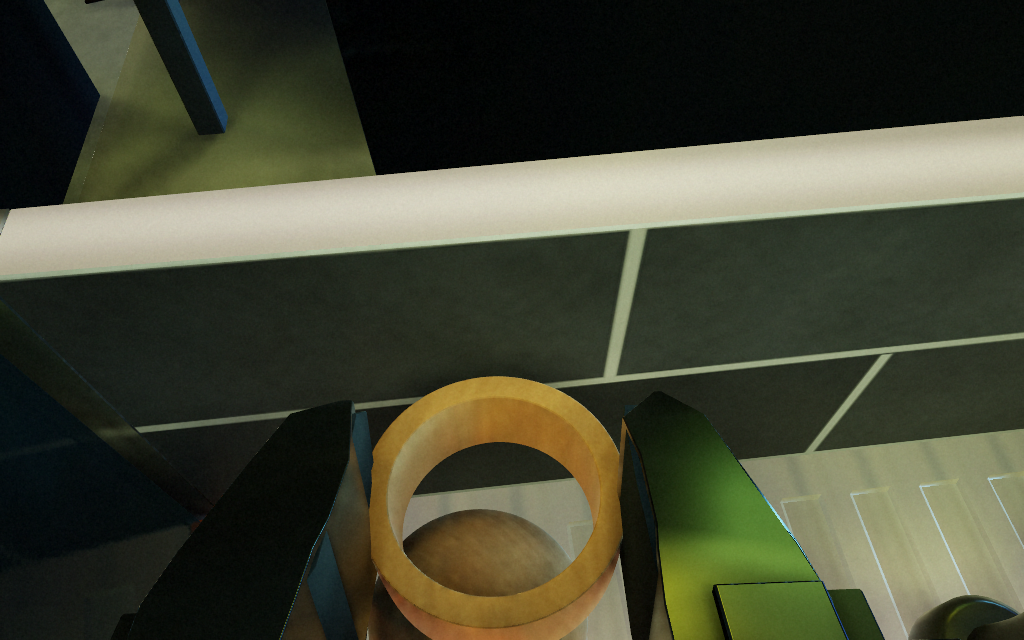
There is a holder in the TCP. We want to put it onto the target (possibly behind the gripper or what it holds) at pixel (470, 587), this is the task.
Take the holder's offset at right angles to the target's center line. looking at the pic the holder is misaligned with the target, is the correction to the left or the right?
to the left
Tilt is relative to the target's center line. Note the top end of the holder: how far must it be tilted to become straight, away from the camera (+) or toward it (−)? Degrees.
-4°
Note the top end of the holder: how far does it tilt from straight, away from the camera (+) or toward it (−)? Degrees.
4°
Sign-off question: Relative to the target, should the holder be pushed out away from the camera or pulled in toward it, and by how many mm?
In toward the camera, 7 mm
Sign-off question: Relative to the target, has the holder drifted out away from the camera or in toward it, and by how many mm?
Out away from the camera, 7 mm
